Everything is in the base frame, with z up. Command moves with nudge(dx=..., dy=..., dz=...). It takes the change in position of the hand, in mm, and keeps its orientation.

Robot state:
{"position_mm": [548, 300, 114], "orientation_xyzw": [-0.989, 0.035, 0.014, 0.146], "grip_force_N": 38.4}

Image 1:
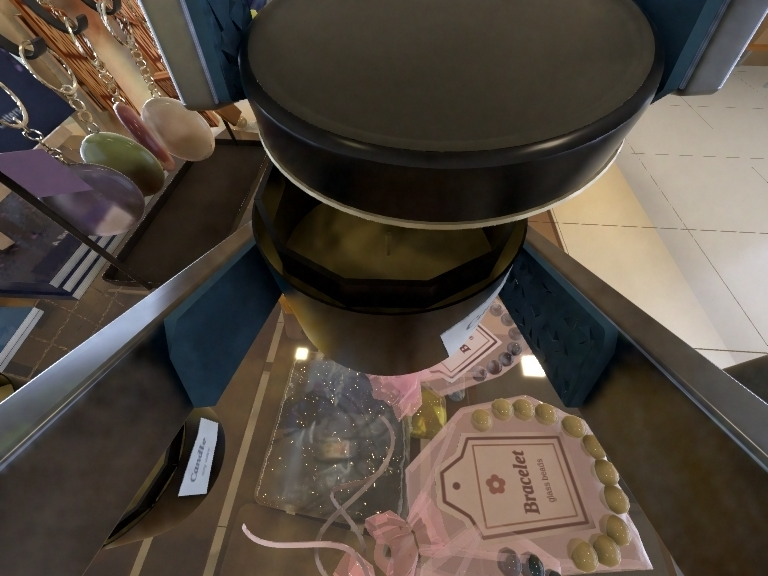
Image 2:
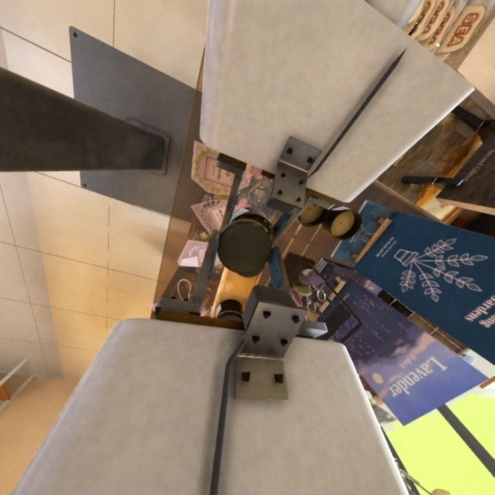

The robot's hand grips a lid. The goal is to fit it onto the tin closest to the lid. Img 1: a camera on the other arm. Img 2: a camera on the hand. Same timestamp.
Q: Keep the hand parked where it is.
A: nudge(dx=0, dy=0, dz=0)
